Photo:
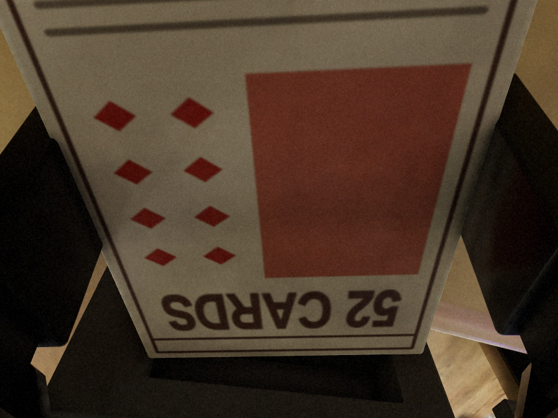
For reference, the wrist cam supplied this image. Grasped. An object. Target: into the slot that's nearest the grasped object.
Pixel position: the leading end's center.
(283, 326)

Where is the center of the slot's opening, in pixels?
(277, 359)

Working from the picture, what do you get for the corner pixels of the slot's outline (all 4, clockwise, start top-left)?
(157, 317), (388, 345), (404, 403), (139, 376)

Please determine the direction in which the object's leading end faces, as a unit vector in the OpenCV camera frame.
[0.05, 0.74, 0.67]

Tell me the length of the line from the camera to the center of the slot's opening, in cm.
11.2 cm

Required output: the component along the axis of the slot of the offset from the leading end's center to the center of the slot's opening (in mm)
9.9

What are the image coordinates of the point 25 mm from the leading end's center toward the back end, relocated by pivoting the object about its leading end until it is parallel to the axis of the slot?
(306, 249)

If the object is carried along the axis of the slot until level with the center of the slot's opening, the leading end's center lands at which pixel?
(276, 351)

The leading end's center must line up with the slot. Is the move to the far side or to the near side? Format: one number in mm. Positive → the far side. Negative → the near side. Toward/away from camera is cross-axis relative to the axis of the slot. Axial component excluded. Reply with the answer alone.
-2.4

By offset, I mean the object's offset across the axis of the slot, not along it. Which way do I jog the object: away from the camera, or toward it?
toward

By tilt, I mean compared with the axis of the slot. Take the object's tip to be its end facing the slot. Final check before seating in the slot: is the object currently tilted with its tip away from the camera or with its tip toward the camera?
It is tilted with its tip 7.4° away from the camera.

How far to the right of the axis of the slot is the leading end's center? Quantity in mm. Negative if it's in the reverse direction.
-0.7

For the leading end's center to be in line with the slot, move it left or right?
right

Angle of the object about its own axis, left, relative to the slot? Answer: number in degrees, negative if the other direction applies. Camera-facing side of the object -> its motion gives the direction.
0.9

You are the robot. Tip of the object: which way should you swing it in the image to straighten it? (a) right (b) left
b

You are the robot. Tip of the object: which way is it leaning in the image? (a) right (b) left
a

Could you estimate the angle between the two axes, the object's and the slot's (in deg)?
14.1
